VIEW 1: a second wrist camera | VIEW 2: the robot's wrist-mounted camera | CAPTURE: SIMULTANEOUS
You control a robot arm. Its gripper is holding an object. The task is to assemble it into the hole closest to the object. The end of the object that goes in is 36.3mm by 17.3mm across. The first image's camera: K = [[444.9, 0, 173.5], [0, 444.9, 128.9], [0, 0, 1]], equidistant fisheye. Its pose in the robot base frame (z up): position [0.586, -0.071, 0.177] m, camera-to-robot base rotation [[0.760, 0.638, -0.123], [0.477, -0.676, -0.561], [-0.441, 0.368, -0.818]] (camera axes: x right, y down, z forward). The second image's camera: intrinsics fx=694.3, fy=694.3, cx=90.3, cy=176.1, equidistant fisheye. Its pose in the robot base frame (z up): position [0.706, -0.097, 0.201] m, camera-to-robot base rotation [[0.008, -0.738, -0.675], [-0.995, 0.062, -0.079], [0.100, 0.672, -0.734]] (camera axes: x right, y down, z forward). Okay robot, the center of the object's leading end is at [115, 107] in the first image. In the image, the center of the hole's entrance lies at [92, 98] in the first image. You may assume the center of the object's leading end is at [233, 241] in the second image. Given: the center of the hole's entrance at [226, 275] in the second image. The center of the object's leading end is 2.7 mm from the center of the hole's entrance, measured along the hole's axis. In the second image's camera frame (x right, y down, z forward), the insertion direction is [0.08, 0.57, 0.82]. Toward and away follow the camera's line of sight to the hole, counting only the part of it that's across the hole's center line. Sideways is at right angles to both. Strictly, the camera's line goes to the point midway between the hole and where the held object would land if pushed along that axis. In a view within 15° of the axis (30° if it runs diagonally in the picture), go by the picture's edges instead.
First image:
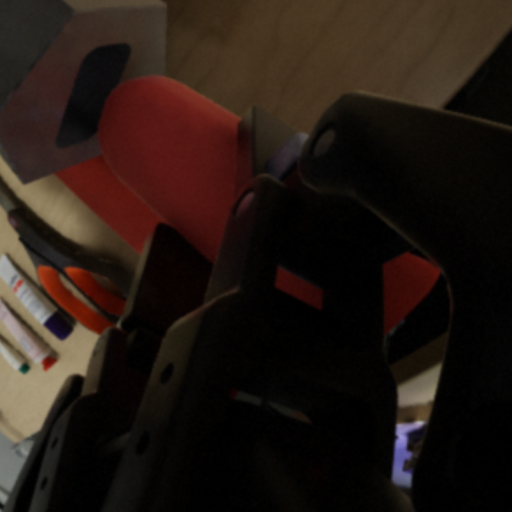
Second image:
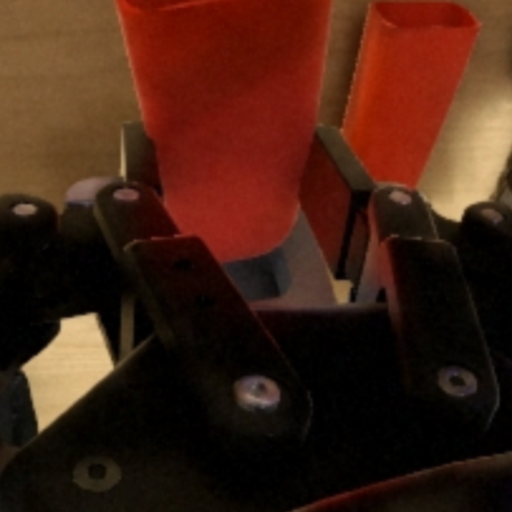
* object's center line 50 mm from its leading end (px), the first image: [237, 199]
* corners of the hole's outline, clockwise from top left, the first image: [85, 48], [135, 41], [97, 136], [51, 152]
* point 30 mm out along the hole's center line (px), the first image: [158, 161]
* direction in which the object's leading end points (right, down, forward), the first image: [-0.74, -0.54, 0.39]
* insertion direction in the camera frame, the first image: [-0.70, -0.62, 0.35]
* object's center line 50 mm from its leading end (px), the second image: [230, 143]
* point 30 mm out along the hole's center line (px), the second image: [236, 225]
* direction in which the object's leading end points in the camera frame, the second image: [0.18, 0.57, 0.80]
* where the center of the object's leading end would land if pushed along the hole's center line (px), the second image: [232, 246]
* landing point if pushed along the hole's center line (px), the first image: [109, 102]
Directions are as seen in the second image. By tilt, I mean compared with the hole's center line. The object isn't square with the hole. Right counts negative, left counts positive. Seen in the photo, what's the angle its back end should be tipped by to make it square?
-5.8°
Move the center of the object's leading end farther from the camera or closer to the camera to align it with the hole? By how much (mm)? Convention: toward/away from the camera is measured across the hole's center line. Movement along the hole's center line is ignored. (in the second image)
closer, 10.4 mm
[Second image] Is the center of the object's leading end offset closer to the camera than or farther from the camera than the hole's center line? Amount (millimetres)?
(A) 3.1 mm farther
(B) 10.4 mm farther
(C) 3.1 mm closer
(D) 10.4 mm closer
B
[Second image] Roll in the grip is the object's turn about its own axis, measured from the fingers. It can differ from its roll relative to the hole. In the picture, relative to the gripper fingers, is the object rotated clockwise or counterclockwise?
It's rotated counterclockwise.
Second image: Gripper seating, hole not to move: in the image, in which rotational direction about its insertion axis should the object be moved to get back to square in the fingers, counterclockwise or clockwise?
Clockwise
